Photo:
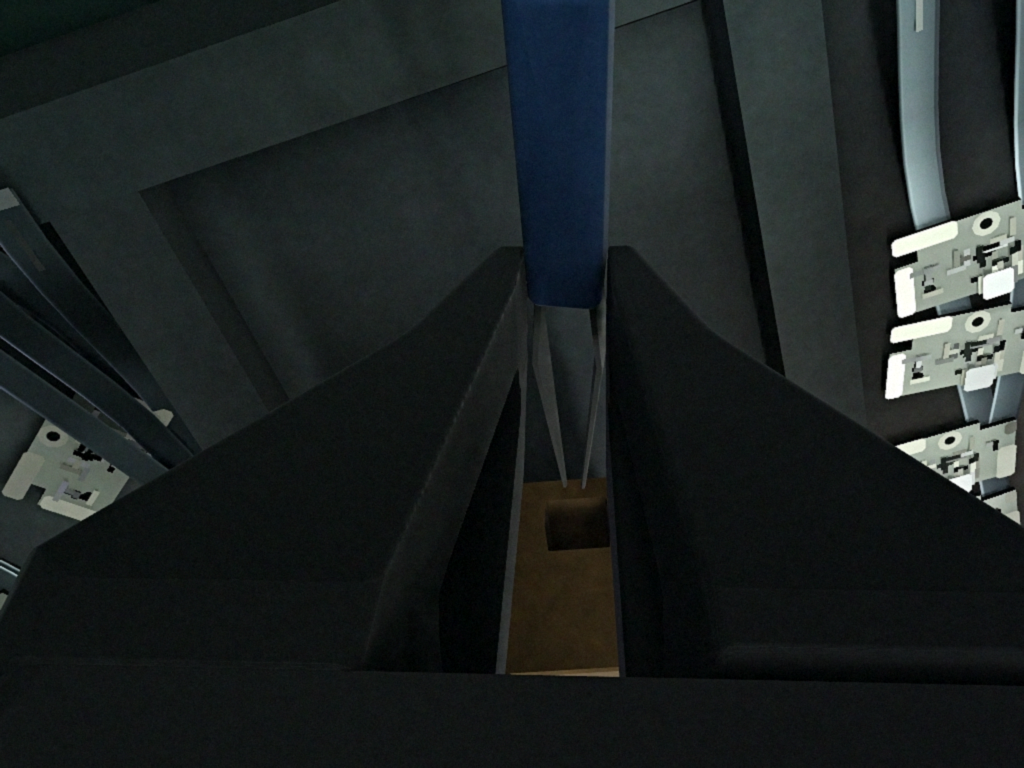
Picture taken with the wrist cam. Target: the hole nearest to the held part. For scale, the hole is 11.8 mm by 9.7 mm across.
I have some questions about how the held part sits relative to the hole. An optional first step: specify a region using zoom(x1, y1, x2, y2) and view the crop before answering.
zoom(490, 380, 700, 590)
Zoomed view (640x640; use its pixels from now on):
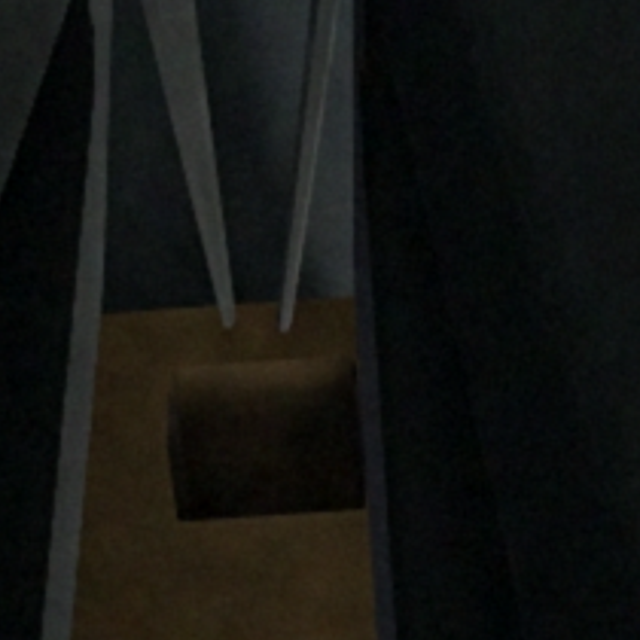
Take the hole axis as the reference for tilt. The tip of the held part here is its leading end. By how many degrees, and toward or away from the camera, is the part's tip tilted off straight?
2.3 degrees, away from the camera.
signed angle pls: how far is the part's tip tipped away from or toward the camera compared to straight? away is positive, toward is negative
+2.3°
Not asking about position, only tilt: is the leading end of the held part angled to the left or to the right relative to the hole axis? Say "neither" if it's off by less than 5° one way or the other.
neither
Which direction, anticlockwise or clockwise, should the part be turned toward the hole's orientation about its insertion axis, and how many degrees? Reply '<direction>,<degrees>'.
anticlockwise,9.4
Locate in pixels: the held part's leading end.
(256, 321)
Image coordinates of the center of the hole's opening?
(266, 437)
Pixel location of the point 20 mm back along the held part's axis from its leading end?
(252, 172)
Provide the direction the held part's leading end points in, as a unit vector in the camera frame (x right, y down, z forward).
[0.06, 0.45, 0.89]
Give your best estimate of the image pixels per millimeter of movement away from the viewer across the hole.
15.9
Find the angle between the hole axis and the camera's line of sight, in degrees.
21.8
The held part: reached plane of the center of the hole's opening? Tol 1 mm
No
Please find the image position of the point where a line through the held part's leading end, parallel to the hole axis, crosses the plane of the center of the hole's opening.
(266, 438)
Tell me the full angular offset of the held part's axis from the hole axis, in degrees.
2.7
